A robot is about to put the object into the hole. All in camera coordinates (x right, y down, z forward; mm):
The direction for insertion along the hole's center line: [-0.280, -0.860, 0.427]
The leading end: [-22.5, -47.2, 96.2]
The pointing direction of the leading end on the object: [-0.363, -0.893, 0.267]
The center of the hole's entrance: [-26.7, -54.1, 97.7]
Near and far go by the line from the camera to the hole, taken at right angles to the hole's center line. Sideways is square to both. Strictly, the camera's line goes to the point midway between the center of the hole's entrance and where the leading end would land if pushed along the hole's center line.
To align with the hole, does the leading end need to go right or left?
Left
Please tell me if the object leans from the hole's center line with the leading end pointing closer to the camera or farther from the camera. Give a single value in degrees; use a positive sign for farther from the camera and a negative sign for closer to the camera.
-9.2
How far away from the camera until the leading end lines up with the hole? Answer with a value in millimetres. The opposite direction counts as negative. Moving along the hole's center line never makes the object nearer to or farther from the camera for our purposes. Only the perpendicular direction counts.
-1.8
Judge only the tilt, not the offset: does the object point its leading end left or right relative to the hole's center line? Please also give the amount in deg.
5.0 degrees left
